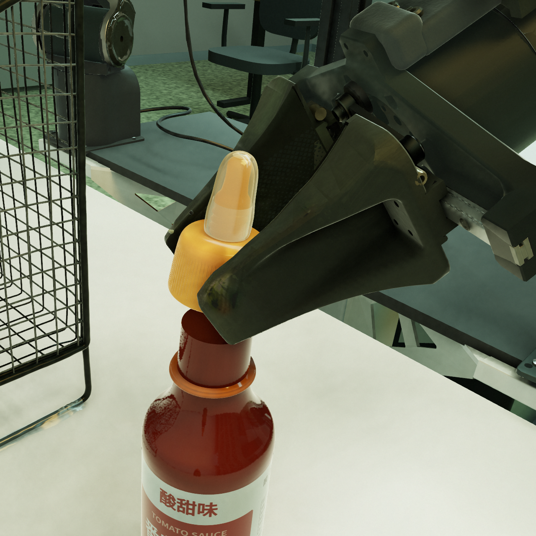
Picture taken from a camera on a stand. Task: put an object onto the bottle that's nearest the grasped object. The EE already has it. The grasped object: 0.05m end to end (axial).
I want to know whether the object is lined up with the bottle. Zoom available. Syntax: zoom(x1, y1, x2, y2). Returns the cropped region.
zoom(20, 100, 340, 420)
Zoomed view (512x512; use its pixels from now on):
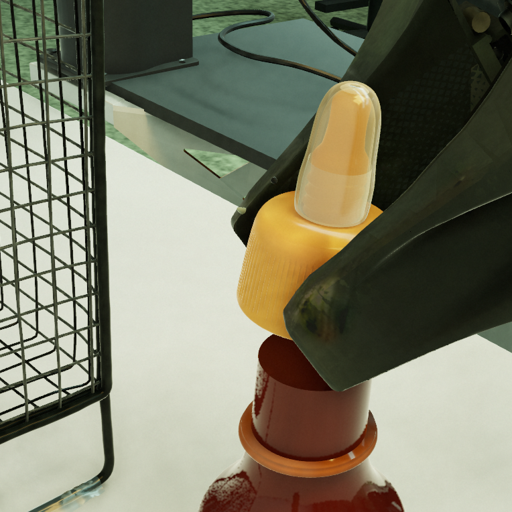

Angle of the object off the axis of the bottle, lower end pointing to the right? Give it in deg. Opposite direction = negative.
-6

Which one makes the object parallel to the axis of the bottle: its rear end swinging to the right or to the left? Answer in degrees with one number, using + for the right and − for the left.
-6

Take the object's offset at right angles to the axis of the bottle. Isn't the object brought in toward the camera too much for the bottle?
No

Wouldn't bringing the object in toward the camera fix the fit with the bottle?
Yes

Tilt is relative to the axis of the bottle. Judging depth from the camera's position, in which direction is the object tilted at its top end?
Away from the camera's position
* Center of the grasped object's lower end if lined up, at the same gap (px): (318, 328)
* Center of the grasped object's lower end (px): (311, 305)
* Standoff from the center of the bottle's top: 6.9 mm
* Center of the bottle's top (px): (316, 356)
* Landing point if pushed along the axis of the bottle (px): (309, 332)
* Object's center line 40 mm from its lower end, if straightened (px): (323, 130)
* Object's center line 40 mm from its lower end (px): (346, 132)
